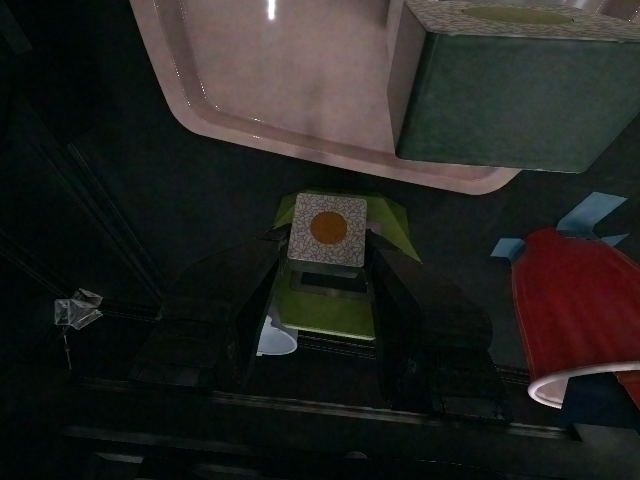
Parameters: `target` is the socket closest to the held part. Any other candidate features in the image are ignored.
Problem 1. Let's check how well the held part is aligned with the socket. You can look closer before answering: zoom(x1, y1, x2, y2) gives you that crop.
zoom(230, 170, 420, 360)
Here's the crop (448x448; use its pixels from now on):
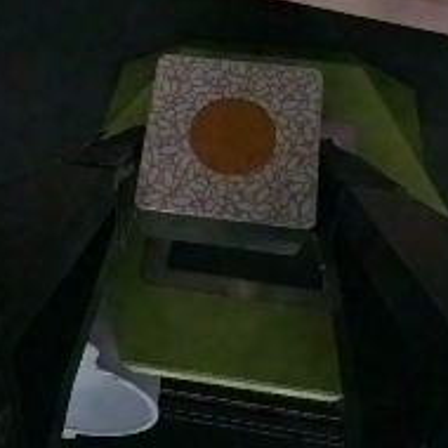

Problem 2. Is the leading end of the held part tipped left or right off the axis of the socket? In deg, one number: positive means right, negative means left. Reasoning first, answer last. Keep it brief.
Leading end at (227, 172)
20 mm back along its center line: (232, 136)
If it were straight, that would be at (226, 135)
The difference has a component of 5.8 px right
At about 4.71 px/mm, that's 5.8 / 4.71 = 1.2 mm
Its back end leans asin(1.2 / 20) = 3° that way, so its leading end points left
So: -3

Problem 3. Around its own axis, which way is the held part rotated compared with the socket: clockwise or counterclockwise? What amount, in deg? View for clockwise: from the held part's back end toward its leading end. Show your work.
Across its leading end, its midline runs from (152, 163) to (303, 180)
Matched to the socket, that would run from (152, 161) to (302, 183)
So it's rolled about 2° counterclockwise
So: counterclockwise, 2 deg

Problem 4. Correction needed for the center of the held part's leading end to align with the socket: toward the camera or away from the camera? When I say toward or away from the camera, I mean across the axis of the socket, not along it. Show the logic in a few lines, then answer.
Leading end at (227, 172), socket at (253, 199)
Gap along the axis ≈ 8.4 mm
Pushed straight in, it lands at (227, 185)
Its miss has a component of 13.6 px away from the camera
Scale that way ≈ 3.68 px/mm
Offset = 13.6 / 3.68 = 3.7 mm
So: toward

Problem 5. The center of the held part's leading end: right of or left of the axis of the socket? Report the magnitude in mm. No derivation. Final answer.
left, 6.4 mm

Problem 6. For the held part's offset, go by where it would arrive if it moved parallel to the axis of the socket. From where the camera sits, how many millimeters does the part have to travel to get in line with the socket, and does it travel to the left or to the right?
6.4 mm, to the right
